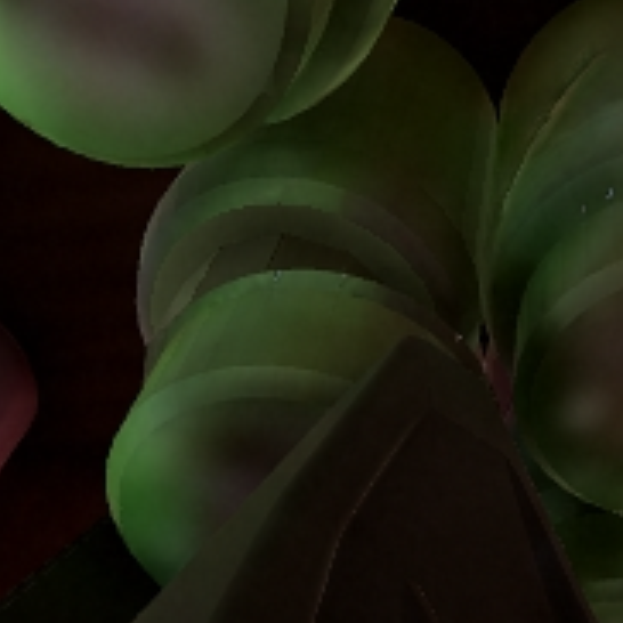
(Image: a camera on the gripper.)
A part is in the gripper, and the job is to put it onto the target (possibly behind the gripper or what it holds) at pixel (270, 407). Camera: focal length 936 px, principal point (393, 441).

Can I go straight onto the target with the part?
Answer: No. Shift the part 6.4 mm left and 6.6 mm farther from the camera. Then push it straight on.
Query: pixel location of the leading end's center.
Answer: (322, 427)
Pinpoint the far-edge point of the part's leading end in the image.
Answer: (280, 540)
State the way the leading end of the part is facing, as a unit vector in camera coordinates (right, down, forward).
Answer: [0.12, -0.63, 0.76]
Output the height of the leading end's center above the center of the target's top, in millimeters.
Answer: 8.0 mm
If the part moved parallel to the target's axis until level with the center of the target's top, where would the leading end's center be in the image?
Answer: (335, 384)
